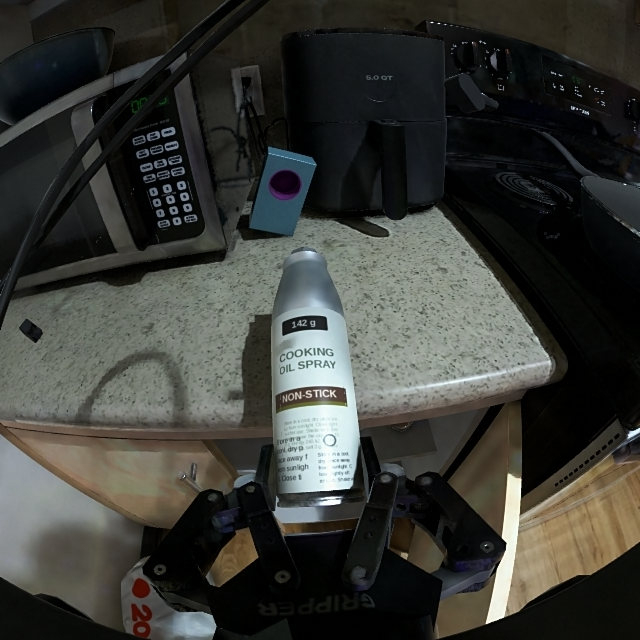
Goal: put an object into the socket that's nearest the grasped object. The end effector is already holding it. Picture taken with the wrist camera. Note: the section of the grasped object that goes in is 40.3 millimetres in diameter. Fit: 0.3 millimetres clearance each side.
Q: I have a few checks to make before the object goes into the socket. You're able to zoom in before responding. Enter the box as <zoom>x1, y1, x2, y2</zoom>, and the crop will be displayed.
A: <zoom>110, 40, 490, 420</zoom>
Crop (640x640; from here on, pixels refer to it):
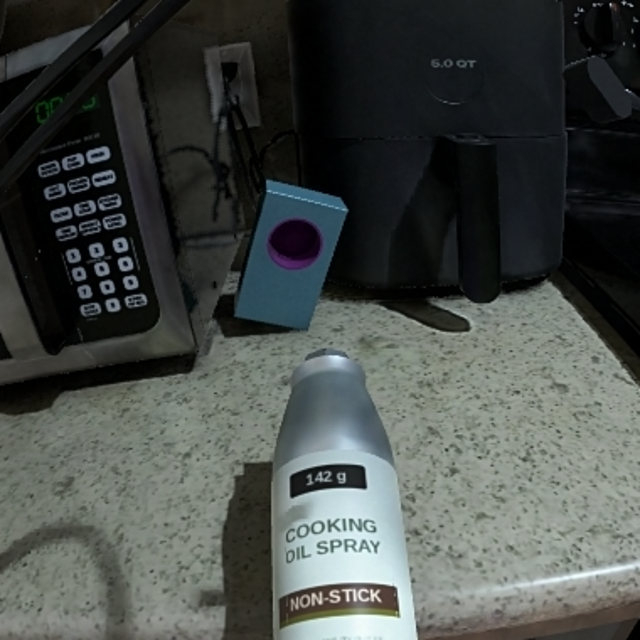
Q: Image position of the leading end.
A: (327, 365)
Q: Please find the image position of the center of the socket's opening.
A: (295, 244)
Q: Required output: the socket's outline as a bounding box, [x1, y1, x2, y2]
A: [269, 220, 320, 267]
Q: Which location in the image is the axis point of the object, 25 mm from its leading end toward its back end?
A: (329, 405)
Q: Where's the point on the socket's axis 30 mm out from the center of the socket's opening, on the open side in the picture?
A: (297, 256)
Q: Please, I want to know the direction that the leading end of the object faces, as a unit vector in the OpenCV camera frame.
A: [-0.08, -0.85, 0.52]
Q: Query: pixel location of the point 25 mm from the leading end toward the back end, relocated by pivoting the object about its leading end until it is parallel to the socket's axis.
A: (333, 394)
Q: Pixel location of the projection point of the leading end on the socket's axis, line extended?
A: (322, 370)
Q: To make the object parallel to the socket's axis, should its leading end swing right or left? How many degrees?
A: 7 deg left
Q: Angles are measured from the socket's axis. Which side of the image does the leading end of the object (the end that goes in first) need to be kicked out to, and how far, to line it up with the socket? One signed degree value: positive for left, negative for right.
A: 7°
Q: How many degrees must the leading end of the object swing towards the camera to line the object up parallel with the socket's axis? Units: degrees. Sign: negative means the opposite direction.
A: -15
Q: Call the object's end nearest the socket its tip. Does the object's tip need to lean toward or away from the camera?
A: It needs to lean away from the camera.
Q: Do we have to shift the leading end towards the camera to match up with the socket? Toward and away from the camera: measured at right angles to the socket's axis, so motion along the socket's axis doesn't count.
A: no
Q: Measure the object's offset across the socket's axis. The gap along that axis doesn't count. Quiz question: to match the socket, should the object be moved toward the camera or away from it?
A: Away from it
